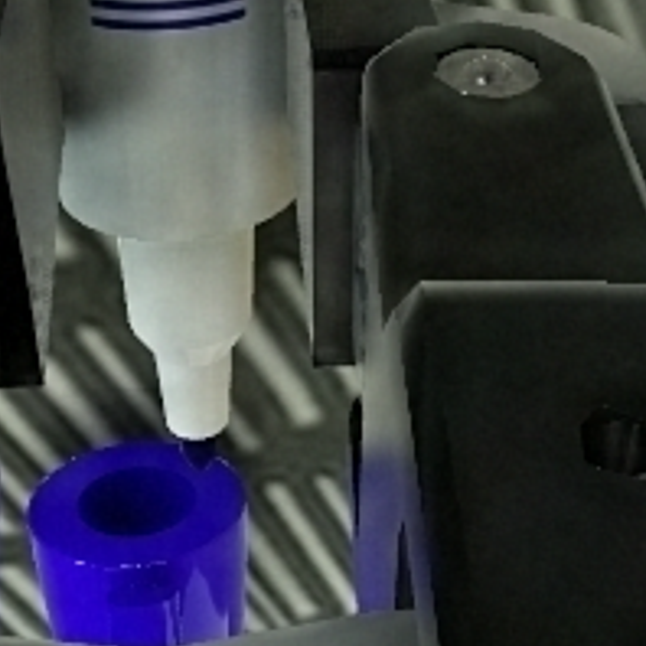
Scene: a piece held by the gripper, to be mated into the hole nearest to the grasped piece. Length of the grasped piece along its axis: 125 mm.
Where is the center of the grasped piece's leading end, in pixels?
(200,470)
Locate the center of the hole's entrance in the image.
(136,502)
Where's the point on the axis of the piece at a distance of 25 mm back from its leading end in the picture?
(188,295)
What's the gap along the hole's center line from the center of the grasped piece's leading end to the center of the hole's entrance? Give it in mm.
5.0 mm
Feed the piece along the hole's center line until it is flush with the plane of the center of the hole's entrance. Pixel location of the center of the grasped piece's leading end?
(202,500)
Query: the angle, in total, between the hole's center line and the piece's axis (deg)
0°
